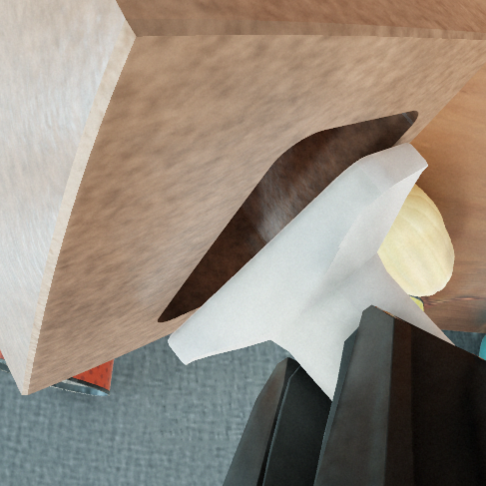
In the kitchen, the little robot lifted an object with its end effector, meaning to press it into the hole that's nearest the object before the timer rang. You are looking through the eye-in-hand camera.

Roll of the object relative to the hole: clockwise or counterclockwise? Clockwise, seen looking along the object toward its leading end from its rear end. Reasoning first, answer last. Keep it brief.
Across its leading end, its midline runs from [202, 319] to [390, 144]
Matched to the hole, that would run from [223, 306] to [373, 152]
So it's rolled about 14° clockwise
Answer: Clockwise
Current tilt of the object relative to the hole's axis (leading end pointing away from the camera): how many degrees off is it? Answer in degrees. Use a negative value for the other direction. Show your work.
If it were straight, the object would be seen about 78° from end-on
It's seen about 84° from end-on
Its rear end leans 84 - 78 = 6° away from the camera, so its leading end points towards the camera
Answer: -6
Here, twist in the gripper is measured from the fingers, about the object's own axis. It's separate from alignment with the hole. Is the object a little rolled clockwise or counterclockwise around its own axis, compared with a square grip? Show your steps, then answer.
Across its leading end, its midline runs from [202, 319] to [390, 144]
Square in the fingers, that would run from [225, 305] to [370, 154]
So it's rolled about 16° clockwise
Answer: Clockwise
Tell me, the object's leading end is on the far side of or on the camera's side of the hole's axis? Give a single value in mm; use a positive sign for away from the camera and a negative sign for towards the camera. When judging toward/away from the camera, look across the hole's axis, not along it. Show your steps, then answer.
Leading end at [283, 245], hole at [277, 229]
Gap along the axis ≈ 2.7 mm
Pushed straight in, it lands at [273, 232]
Its miss has a component of 0.2 px away from the camera
Scale that way ≈ 1.5 px/mm
Offset = 0.2 / 1.5 = 0.1 mm
Answer: 0.1
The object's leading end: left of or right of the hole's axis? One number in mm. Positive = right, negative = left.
-0.8
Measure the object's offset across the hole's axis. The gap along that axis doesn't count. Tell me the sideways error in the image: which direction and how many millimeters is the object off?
Left, 0.8 mm
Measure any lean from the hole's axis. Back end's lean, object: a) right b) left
a
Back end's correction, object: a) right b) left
b
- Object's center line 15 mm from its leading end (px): [344, 319]
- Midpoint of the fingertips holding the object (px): [382, 361]
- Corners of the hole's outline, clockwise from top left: [293, 136], [429, 107], [270, 274], [150, 328]
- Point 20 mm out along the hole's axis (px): [352, 332]
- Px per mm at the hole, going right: 6.3
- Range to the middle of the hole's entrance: 8.3 cm
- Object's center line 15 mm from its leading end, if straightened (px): [339, 323]
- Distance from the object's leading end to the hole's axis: 0.8 mm
